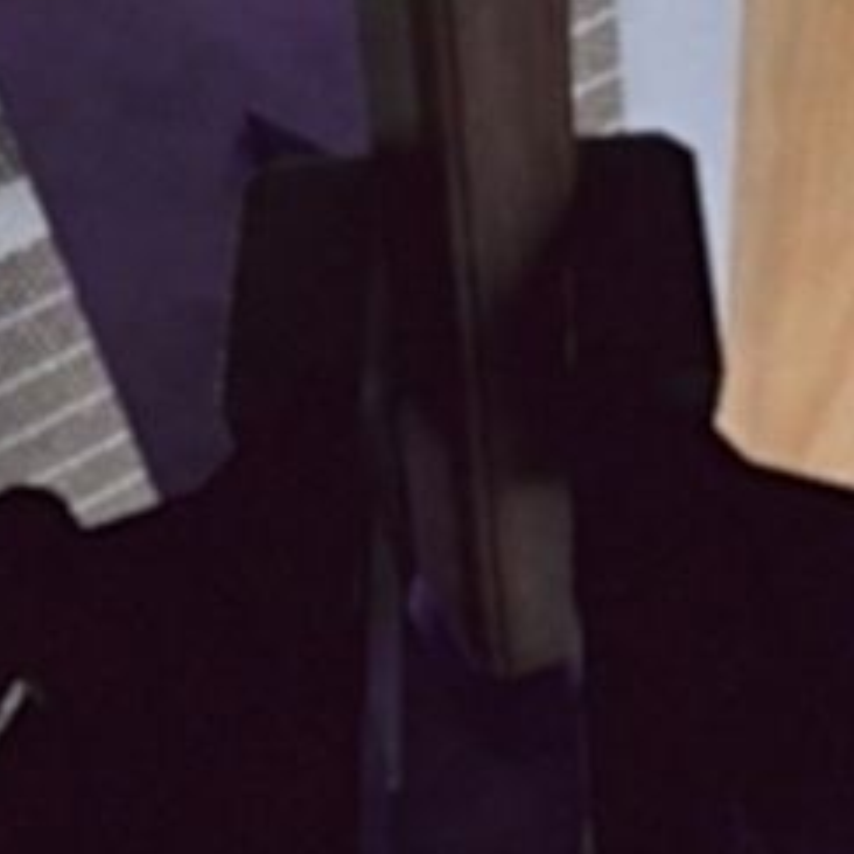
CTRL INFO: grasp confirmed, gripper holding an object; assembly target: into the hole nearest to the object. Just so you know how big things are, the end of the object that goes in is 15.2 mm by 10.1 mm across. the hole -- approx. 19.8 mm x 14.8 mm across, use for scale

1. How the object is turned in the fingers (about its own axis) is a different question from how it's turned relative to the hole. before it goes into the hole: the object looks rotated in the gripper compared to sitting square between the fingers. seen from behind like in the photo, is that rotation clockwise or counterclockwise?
counterclockwise
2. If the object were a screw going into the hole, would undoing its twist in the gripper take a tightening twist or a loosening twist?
It would take a tightening twist of 24 degrees.
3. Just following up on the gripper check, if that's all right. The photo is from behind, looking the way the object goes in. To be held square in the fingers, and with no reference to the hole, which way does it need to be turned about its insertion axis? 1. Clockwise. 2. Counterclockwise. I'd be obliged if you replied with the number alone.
1
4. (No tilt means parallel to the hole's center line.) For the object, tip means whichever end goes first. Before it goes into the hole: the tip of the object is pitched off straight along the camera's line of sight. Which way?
Toward the lens
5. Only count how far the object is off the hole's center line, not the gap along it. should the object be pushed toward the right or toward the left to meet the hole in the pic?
toward the right
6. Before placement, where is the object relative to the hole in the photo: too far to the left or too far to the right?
It's too far to the left.
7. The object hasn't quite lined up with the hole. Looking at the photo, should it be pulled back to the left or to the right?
It should be pulled back to the right.
